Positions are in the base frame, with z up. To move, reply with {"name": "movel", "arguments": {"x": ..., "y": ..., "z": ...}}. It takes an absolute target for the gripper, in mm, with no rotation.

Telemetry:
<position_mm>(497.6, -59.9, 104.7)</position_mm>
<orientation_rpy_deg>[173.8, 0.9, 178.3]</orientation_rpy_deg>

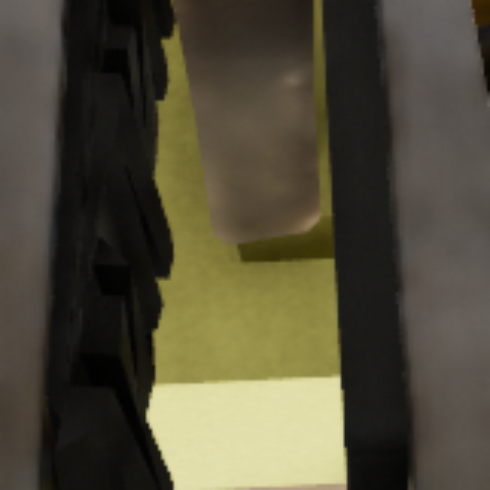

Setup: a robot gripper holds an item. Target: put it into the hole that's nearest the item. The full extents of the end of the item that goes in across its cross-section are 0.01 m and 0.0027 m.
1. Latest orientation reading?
[173.8, 0.9, 178.3]
